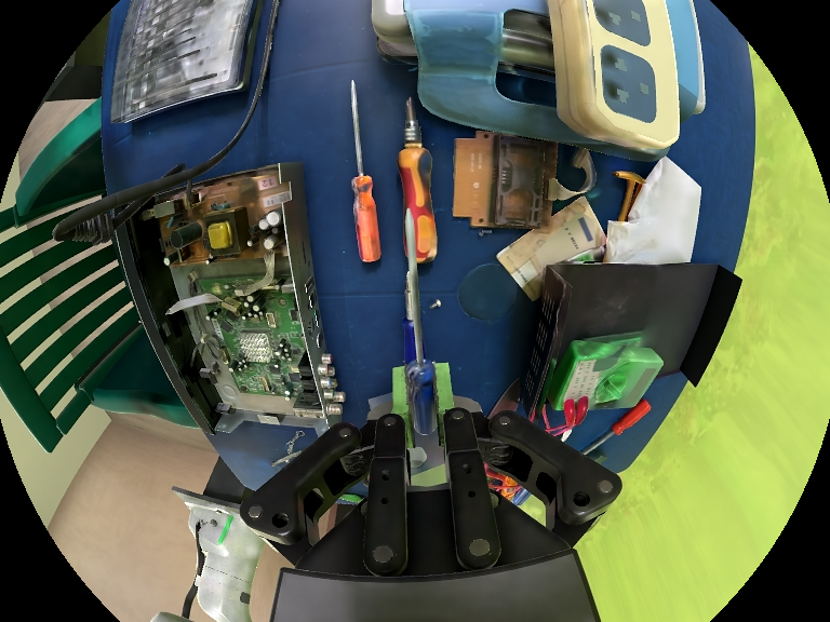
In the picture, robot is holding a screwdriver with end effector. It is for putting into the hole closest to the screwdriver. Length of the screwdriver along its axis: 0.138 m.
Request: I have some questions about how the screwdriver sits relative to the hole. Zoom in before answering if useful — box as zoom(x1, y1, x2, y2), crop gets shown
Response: zoom(350, 330, 500, 480)
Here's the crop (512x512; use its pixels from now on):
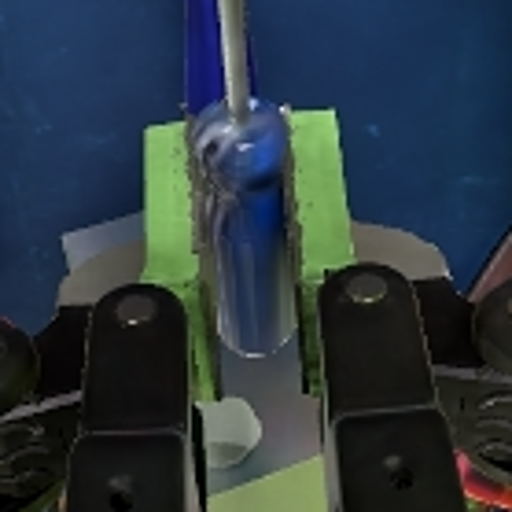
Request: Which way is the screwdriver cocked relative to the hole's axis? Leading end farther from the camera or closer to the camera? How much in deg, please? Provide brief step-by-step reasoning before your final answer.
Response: Leading end at (255, 328)
50 mm back along its center line: (243, 162)
If it were straight, that would be at (244, 130)
The difference has a component of 29.6 px closer to the camera
At about 4.19 px/mm, that's 29.6 / 4.19 = 7.1 mm
Its back end leans asin(7.1 / 50) = 8° that way, so its leading end points farther from the camera
=> Farther, 8 deg
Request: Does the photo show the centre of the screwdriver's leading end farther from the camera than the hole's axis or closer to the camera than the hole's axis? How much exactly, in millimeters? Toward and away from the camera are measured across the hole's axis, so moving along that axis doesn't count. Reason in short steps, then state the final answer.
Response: Leading end at (255, 328), hole at (215, 430)
Gap along the axis ≈ 32.4 mm
Pushed straight in, it lands at (260, 420)
Its miss has a component of 6.5 px farther from the camera
Scale that way ≈ 3.8 px/mm
Offset = 6.5 / 3.8 = 1.7 mm
=> Farther, 1.7 mm
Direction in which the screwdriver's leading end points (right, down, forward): [0.06, 0.80, 0.60]
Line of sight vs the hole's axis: 33 deg
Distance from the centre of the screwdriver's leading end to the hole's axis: 9.9 mm
